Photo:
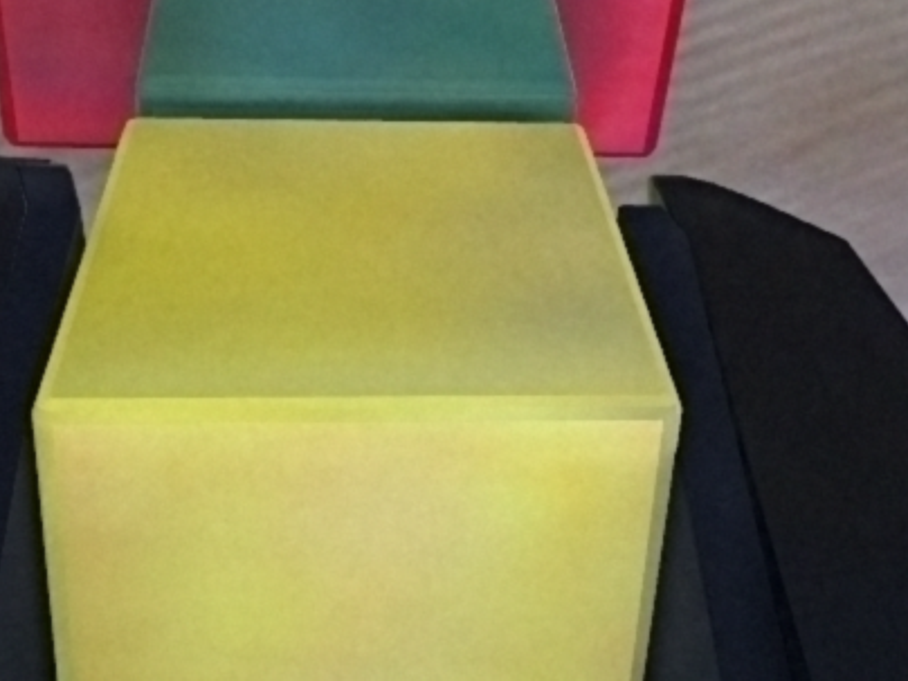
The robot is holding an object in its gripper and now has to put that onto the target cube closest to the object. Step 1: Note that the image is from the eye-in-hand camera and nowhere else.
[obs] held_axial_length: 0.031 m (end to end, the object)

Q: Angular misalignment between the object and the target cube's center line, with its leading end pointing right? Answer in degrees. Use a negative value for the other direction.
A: 0
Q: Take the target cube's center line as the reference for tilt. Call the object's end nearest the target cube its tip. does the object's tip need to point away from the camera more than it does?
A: no
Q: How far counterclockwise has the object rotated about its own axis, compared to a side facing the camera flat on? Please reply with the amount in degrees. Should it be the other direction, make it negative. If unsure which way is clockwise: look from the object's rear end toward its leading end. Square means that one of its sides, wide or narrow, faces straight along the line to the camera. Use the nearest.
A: -1
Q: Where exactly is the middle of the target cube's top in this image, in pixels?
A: x=355, y=261
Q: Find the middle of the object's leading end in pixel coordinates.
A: x=354, y=311
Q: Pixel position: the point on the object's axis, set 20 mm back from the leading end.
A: x=357, y=507
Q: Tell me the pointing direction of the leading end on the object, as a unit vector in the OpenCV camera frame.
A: [-0.08, -0.43, 0.90]
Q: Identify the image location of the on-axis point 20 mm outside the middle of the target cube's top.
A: x=359, y=484
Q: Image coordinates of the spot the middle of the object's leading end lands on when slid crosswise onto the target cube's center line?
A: x=356, y=319
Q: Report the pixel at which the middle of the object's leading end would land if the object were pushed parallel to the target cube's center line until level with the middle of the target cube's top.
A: x=353, y=254
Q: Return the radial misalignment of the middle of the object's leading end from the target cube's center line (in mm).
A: 0.7
